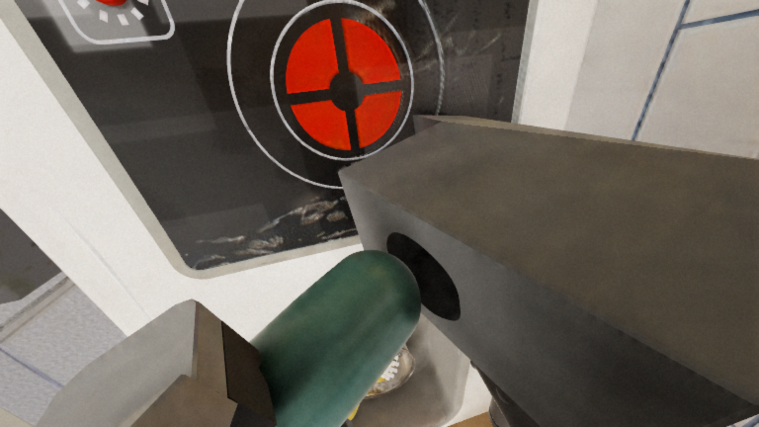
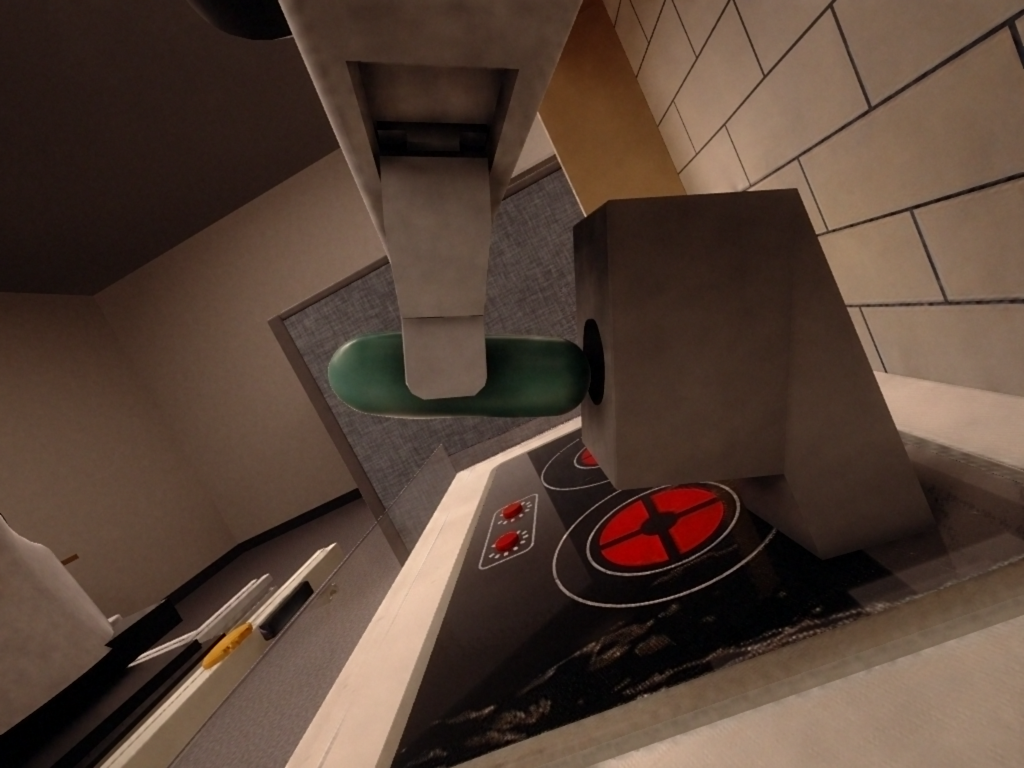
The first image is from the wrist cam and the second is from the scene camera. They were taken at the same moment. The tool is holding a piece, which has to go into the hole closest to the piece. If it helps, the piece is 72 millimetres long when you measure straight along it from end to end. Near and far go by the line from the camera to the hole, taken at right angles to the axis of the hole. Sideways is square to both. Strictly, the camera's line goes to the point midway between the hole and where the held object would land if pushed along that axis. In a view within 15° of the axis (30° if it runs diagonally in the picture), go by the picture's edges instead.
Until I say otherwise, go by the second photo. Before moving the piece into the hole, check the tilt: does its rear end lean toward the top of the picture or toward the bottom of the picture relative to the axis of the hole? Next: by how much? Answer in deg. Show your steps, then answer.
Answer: Leading end at (588, 376)
50 mm back along its center line: (413, 374)
If it were straight, that would be at (416, 390)
The difference has a component of 16.6 px toward the top of the picture
At about 3.57 px/mm, that's 16.6 / 3.57 = 4.6 mm
Its rear end leans asin(4.6 / 50) = 5° that way, so its leading end points toward the bottom of the picture
=> up, 5 degrees
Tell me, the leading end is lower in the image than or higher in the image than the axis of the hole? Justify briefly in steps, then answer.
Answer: Leading end at (588, 376), hole at (593, 360)
Gap along the axis ≈ 1.1 mm
Pushed straight in, it lands at (592, 376)
Its miss has a component of 15.3 px toward the bottom of the picture
Scale that way ≈ 3.45 px/mm
Offset = 15.3 / 3.45 = 4.4 mm
=> lower
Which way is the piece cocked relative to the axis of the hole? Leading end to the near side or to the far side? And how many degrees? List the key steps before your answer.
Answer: Leading end at (588, 376)
50 mm back along its center line: (413, 374)
If it were straight, that would be at (416, 390)
The difference has a component of 2.9 px to the near side
At about 0.55 px/mm, that's 2.9 / 0.55 = 5.3 mm
Its rear end leans asin(5.3 / 50) = 6° that way, so its leading end points to the far side
=> far side, 6 degrees
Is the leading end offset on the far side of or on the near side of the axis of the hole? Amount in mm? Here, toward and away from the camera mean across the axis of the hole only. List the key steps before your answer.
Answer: The second photo: leading end at (588, 376), hole at (593, 360)
The first photo: leading end at (403, 266), hole at (419, 277)
Let g be the gap along the axis, d the offset away from the second photo's camera, and s the offset downward in the second photo
s ≈ 4.4 mm
In the second photo it looks 1.6 mm out along the axis: 0.97 g + 0.23 d = 1.6
In the first photo it looks -4.7 mm across the axis (down is positive): -0.67 d - 0.75 s = -4.7
Solving: g = 1.2 mm, d = 2.1 mm
=> far side, 2.1 mm
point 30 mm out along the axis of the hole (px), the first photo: (311, 366)
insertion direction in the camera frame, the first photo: [0.78, -0.48, 0.39]
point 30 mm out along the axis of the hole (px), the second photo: (488, 369)
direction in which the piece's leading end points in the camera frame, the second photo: [0.99, 0.01, 0.16]
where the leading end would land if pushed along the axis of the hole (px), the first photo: (406, 263)
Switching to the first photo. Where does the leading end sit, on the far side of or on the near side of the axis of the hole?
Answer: far side
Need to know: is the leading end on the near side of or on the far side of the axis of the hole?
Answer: far side
